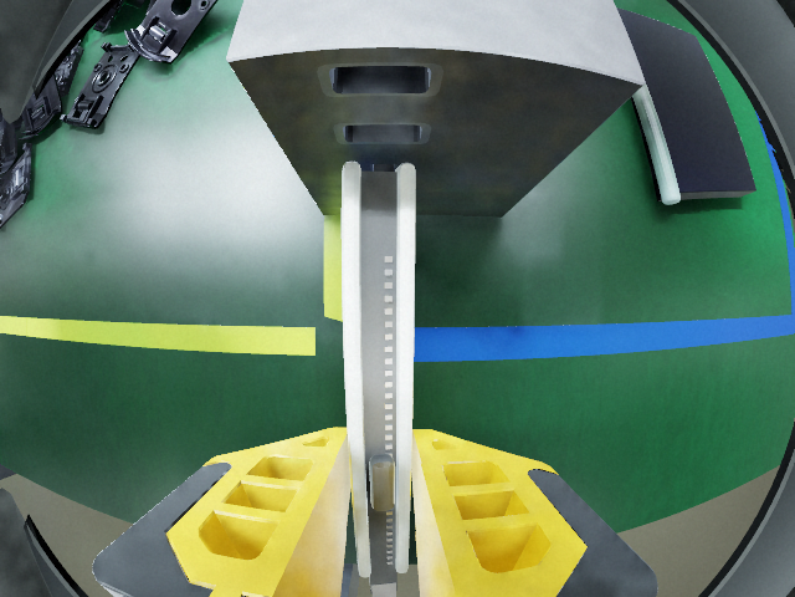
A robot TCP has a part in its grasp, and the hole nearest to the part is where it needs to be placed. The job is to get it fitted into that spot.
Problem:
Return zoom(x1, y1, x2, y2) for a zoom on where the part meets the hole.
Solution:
zoom(170, 50, 520, 400)
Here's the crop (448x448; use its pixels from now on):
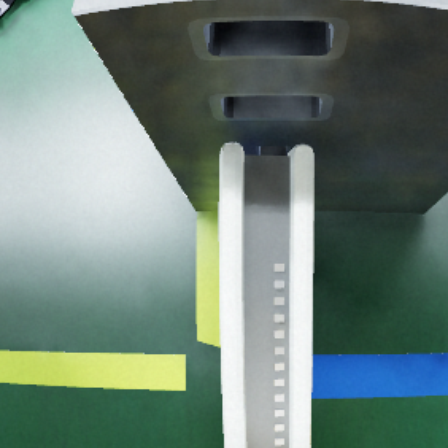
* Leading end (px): [266, 145]
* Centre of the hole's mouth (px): [271, 107]
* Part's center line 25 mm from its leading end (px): [265, 292]
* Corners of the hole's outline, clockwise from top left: [219, 96], [322, 96], [319, 118], [224, 118]
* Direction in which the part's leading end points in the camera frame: [0.00, -0.99, -0.17]
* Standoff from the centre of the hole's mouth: 4.8 mm
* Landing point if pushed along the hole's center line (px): [266, 120]

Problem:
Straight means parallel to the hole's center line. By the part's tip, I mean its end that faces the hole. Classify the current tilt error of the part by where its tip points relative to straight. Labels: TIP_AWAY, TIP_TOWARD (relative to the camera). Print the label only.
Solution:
TIP_TOWARD

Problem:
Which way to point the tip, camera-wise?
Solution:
Away from the camera.

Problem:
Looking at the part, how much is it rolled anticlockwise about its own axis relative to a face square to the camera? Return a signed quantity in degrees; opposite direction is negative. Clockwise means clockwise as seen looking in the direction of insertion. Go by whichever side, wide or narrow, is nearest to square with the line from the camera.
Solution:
-7

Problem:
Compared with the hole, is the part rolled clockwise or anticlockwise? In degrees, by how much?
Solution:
Clockwise, 9°

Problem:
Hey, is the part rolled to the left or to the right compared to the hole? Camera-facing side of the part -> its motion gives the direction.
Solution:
Right

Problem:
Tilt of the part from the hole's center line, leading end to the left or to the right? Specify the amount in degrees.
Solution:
0°

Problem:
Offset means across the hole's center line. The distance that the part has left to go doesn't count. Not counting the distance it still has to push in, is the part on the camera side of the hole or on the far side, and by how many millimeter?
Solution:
On the far side, 4.9 mm.

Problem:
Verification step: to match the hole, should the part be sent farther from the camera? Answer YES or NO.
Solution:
NO
